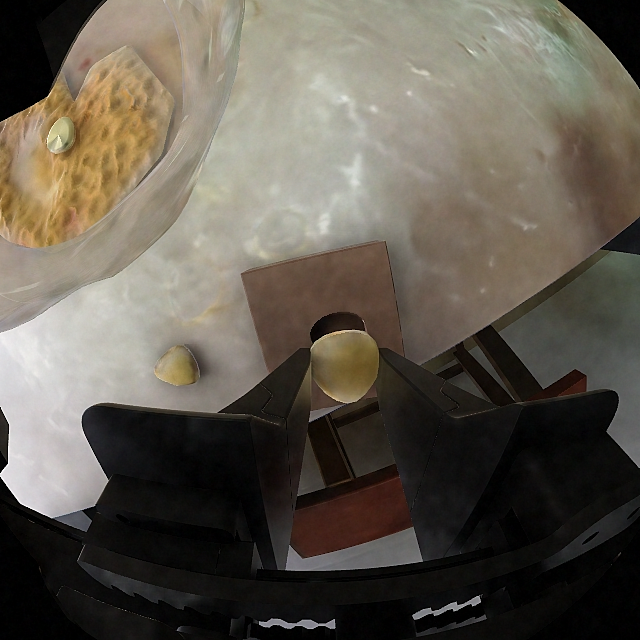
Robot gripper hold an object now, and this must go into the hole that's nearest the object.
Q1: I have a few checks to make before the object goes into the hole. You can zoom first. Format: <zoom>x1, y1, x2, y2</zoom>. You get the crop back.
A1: <zoom>230, 230, 420, 420</zoom>
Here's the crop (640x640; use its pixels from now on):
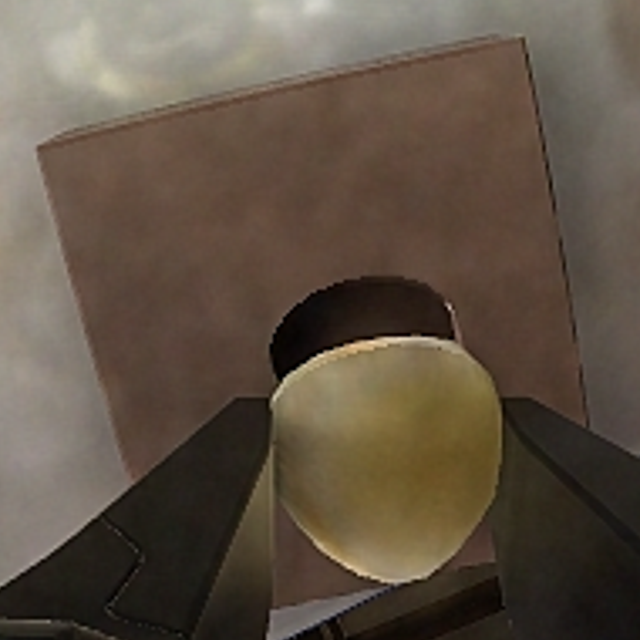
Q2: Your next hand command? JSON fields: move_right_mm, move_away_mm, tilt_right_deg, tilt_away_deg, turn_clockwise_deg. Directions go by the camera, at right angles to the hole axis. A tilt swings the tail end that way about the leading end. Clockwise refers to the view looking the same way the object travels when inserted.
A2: {"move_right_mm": 0.0, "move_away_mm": 4.6, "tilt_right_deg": 3, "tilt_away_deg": -11, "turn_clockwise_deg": 0}
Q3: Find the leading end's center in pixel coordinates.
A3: (388, 435)
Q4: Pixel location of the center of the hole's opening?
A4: (373, 381)
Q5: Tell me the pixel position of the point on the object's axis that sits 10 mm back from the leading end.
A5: (398, 489)
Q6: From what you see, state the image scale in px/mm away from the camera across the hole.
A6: 6.9
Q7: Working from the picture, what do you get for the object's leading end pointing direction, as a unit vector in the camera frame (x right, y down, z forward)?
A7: [-0.03, -0.44, 0.90]
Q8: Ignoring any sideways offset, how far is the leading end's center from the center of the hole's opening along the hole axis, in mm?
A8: 30.9 mm
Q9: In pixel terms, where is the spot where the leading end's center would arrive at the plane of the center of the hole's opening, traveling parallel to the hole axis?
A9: (364, 350)
